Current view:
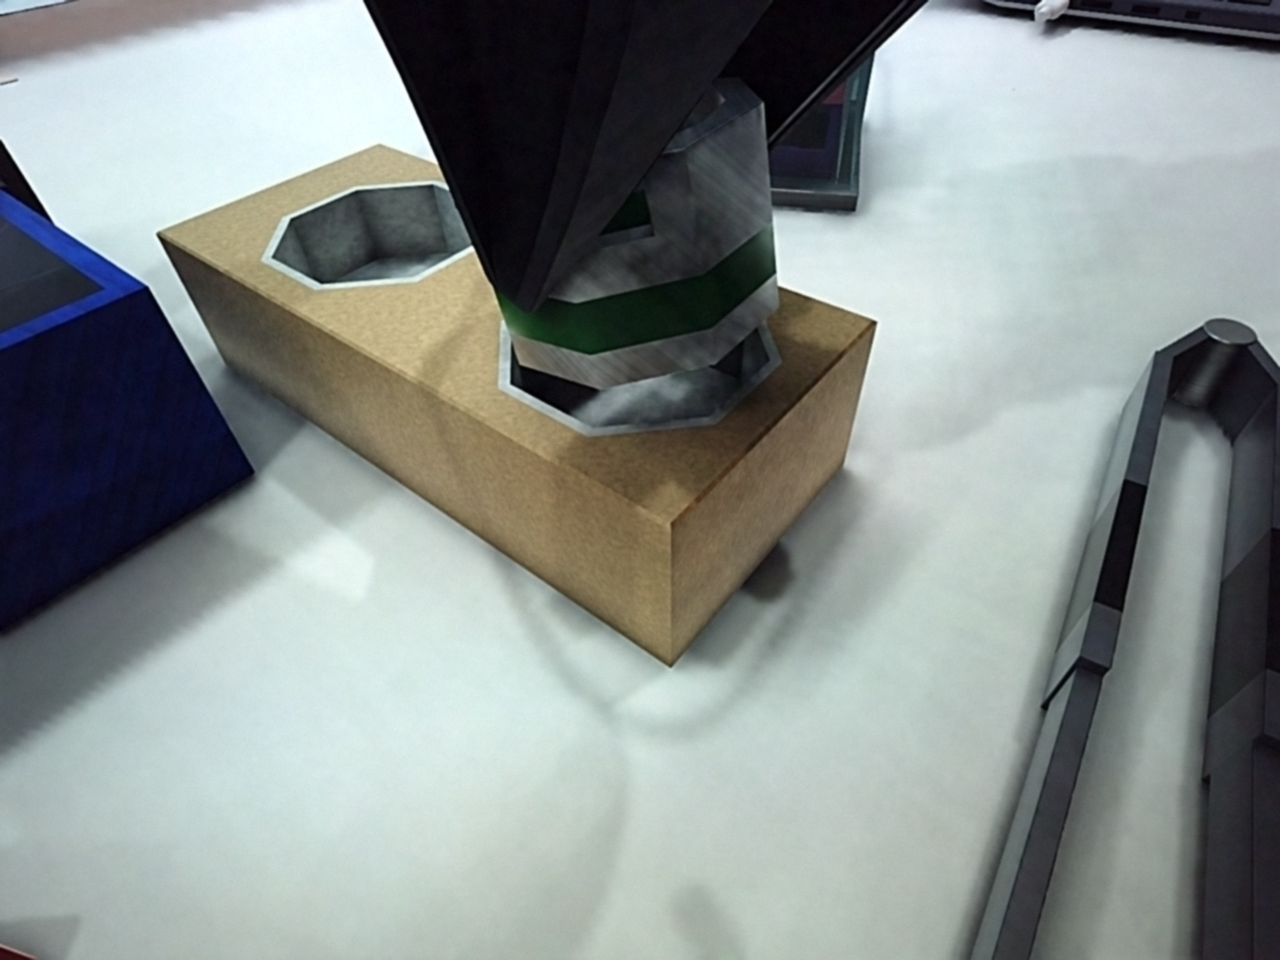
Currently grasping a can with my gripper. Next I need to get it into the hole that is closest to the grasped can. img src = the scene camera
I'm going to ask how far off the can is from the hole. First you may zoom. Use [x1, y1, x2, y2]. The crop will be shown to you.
[430, 120, 900, 590]
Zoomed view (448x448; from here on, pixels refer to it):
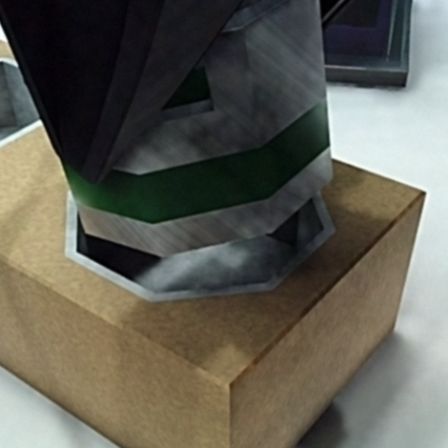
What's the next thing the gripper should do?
Swing the can's upper end 9° to the right and 5° toward the viewer, pivoting on its lower end. Move the can 0.0015 m to the left and 0.0022 m away from the viewer. Then slide it straight in.
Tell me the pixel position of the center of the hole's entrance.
(195, 210)
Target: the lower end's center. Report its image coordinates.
(203, 183)
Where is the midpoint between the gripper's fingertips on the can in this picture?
(186, 115)
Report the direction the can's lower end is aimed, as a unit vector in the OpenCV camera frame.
[0.19, 0.75, 0.64]
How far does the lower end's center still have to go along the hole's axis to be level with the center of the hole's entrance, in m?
0.0071 m
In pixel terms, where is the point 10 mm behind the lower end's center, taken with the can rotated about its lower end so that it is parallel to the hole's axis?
(201, 131)
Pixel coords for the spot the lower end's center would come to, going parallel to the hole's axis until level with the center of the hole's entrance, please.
(204, 217)
